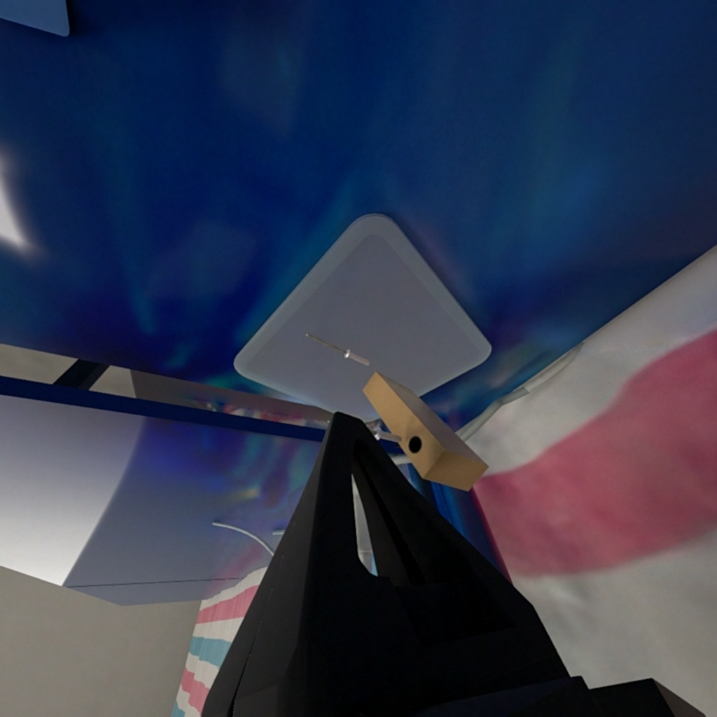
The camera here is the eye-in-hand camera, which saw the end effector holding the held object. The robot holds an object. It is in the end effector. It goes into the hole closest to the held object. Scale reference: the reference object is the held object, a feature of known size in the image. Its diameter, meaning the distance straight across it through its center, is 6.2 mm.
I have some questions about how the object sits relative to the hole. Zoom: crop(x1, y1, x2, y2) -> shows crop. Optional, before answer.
crop(350, 390, 450, 490)
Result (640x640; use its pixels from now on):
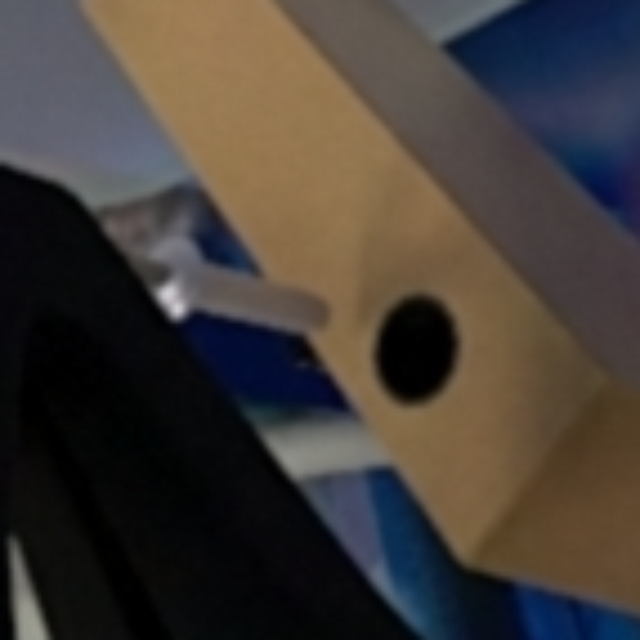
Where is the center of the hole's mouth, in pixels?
(415, 349)
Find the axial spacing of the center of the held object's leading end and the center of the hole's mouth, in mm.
3.2
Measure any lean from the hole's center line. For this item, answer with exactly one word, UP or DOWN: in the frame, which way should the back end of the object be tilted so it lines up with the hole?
UP
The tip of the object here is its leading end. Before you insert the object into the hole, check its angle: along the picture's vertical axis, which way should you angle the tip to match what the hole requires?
Down
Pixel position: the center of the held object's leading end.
(322, 315)
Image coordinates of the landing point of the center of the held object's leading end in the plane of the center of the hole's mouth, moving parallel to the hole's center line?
(348, 325)
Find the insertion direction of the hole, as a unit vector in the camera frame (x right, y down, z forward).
[0.76, 0.42, 0.49]
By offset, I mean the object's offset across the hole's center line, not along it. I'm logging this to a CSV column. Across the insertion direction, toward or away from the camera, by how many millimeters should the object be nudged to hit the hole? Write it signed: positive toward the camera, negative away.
7.4
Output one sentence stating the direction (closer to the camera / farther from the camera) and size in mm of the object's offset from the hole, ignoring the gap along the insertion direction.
The object is 7.4 mm farther from the camera.
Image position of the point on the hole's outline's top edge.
(428, 303)
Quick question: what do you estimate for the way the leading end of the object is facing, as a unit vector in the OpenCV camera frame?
[0.74, 0.35, 0.57]
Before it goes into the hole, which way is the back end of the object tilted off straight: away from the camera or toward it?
The back end is tilted 4° toward the camera.
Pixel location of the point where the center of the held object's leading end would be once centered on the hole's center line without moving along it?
(388, 339)
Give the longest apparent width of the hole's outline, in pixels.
95
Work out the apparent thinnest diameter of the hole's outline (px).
72
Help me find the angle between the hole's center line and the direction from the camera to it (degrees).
41
